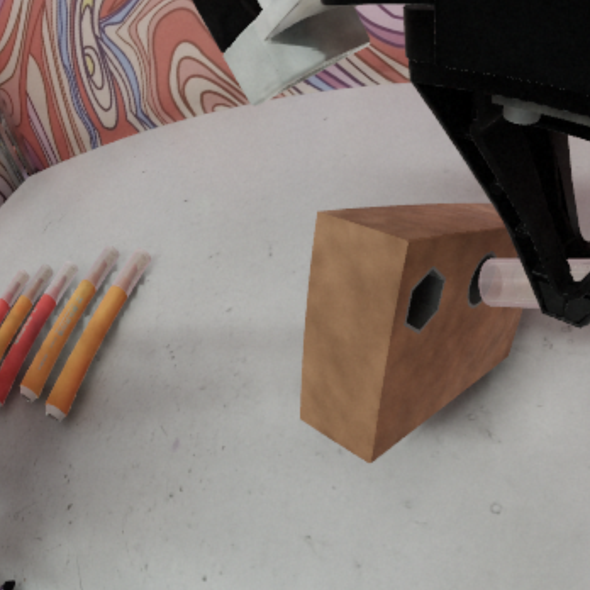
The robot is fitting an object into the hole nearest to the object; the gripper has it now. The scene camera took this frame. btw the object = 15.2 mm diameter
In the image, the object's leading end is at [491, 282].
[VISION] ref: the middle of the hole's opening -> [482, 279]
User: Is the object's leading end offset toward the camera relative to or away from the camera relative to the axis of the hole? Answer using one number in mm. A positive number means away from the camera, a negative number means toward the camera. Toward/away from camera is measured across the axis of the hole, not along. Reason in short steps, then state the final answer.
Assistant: Leading end at [491, 282], hole at [482, 279]
Gap along the axis ≈ 3.1 mm
Pushed straight in, it lands at [483, 279]
Its miss has a component of 0.2 px away from the camera
Scale that way ≈ 1.14 px/mm
Offset = 0.2 / 1.14 = 0.2 mm
Final answer: 0.2

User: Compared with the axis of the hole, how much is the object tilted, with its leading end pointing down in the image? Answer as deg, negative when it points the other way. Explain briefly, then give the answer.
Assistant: Leading end at [491, 282]
10 mm back along its center line: [519, 282]
If it were straight, that would be at [519, 293]
The difference has a component of 9.7 px up in the image
At about 3.22 px/mm, that's 9.7 / 3.22 = 3.0 mm
Its tail end leans asin(3.0 / 10) = 17° that way, so its leading end points down in the image
Final answer: 17

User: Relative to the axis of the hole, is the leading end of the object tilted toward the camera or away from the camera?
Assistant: Away
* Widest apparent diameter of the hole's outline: 53 px
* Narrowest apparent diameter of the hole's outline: 20 px
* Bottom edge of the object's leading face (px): [489, 306]
